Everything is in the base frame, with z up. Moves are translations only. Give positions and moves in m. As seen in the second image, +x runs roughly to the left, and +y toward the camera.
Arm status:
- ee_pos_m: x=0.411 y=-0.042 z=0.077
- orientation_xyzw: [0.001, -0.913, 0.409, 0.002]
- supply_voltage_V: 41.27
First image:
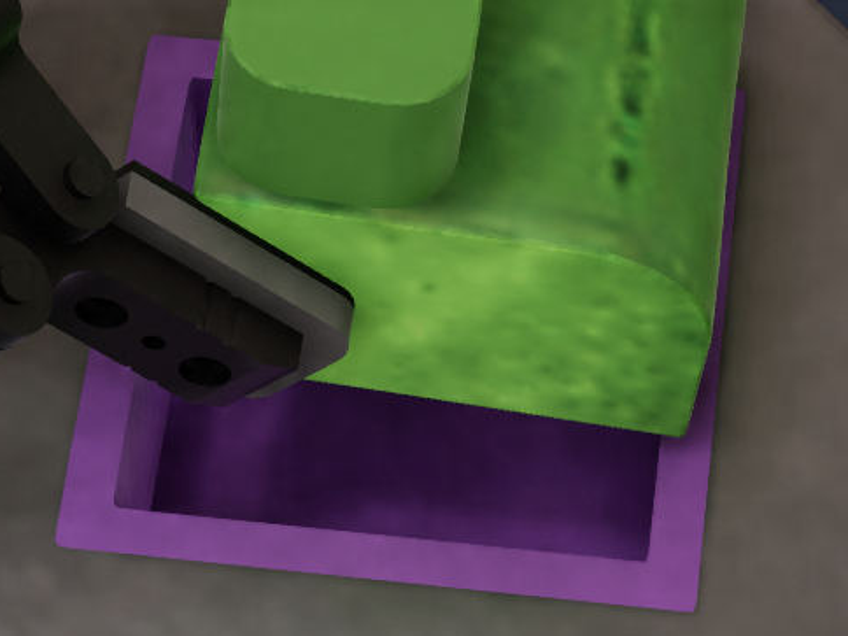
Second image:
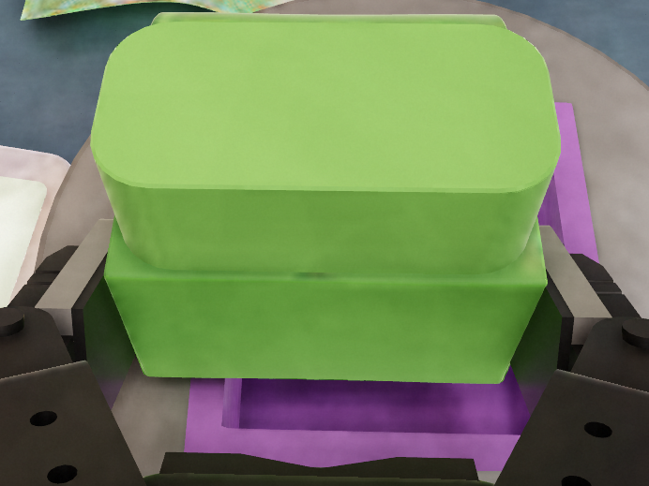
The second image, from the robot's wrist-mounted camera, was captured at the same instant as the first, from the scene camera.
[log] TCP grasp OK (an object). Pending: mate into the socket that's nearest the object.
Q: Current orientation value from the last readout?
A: [0.001, -0.913, 0.409, 0.002]
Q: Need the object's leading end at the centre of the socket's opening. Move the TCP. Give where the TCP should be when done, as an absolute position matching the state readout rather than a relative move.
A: x=0.396 y=-0.037 z=0.072
